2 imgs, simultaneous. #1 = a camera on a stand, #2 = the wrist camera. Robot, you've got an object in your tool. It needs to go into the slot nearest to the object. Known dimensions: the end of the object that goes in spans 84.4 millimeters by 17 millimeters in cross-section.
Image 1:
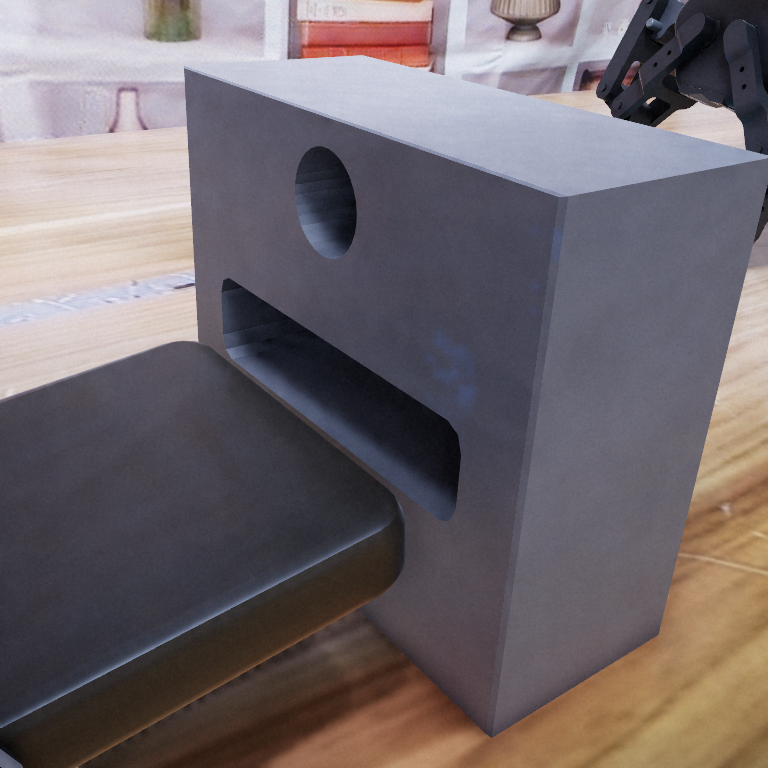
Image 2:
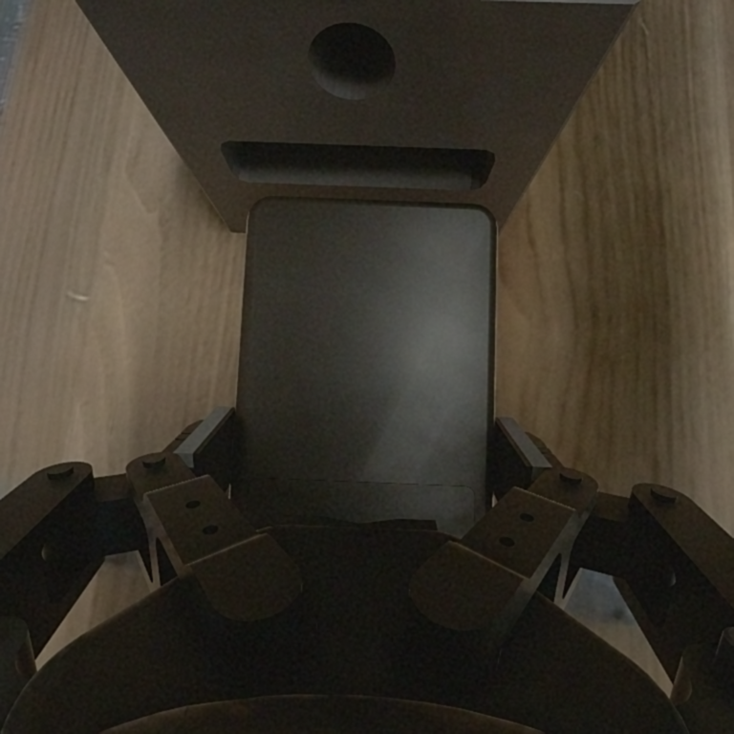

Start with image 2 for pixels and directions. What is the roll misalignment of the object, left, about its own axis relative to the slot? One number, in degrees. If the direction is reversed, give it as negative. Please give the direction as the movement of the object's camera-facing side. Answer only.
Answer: -1
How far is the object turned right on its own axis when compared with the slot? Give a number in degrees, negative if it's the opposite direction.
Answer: 1
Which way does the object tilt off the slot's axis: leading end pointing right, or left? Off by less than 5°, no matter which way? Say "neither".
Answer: neither
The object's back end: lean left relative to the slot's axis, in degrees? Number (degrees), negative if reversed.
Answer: -1
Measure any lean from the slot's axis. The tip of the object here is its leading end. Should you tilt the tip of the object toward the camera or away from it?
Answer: away
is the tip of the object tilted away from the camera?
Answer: no
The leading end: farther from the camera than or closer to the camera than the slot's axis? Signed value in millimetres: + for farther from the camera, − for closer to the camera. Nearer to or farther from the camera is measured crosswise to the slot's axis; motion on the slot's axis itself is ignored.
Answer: 6.5
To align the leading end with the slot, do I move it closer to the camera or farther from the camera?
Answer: Closer
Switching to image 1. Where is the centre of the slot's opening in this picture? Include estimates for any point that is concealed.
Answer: (321, 384)
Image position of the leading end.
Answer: (295, 436)
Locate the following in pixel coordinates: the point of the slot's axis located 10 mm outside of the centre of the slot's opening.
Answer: (281, 396)
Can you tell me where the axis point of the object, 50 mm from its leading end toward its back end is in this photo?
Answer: (59, 538)
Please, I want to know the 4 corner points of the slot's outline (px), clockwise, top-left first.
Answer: (220, 272), (463, 430), (453, 531), (223, 353)
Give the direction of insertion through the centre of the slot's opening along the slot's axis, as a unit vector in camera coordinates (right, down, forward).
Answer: [0.80, -0.24, 0.55]
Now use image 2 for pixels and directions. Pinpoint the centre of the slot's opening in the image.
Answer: (357, 167)
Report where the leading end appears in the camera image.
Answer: (373, 206)
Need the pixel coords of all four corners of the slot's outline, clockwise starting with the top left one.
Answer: (215, 140), (499, 150), (482, 190), (236, 181)
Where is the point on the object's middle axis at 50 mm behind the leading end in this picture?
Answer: (367, 348)
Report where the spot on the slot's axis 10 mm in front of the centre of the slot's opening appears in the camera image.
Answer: (356, 194)
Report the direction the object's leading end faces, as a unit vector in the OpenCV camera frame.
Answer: [0.04, -1.00, 0.08]
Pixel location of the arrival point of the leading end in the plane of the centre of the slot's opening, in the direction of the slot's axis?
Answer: (374, 180)
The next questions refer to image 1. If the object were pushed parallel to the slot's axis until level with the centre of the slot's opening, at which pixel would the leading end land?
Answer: (336, 423)
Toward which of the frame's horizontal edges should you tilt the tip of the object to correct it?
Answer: Toward the bottom edge
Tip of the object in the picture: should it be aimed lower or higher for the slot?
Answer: lower
